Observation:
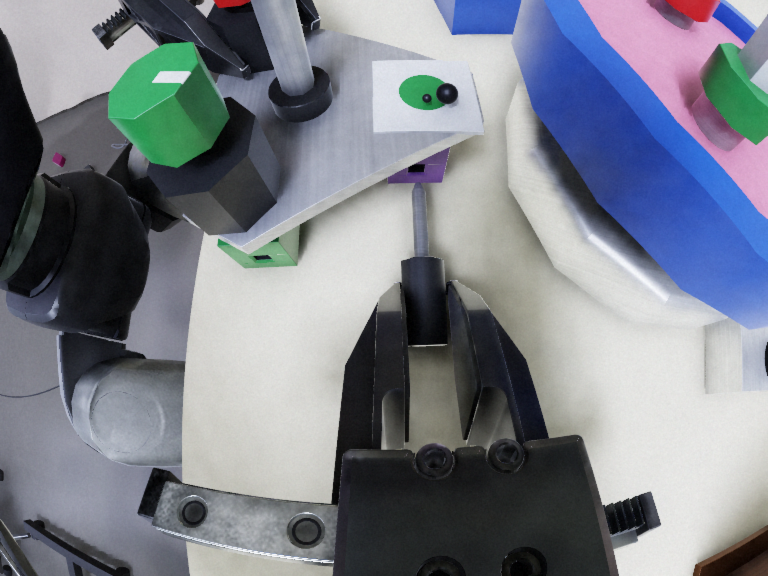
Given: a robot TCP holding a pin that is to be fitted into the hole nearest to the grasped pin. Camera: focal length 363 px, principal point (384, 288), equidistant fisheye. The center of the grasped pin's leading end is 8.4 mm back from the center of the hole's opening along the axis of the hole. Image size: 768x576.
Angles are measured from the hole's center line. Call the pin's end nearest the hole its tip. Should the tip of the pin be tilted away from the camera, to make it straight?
Yes
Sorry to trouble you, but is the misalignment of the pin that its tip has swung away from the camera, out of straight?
No
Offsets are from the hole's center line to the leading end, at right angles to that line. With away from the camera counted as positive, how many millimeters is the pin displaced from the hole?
-4 mm
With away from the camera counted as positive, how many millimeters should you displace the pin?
4 mm
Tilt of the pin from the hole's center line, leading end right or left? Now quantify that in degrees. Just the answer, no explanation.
1° right
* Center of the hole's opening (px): (416, 169)
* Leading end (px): (417, 182)
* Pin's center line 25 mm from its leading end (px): (421, 249)
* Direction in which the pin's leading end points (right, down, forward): [-0.02, -0.98, 0.18]
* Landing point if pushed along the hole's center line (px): (416, 163)
